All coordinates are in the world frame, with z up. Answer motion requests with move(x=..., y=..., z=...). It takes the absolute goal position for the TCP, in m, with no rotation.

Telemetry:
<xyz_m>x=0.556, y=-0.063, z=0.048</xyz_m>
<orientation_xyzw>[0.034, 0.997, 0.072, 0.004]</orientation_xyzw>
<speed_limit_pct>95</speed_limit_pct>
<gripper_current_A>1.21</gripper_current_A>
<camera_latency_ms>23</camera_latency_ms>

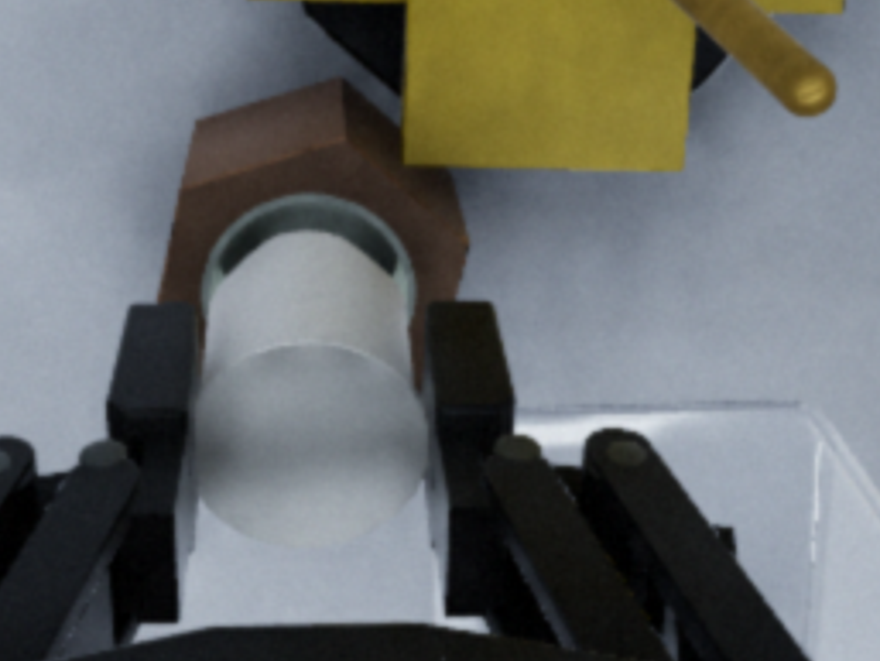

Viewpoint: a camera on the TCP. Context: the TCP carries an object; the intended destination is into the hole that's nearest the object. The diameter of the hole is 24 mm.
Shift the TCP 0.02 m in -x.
move(x=0.536, y=-0.063, z=0.048)
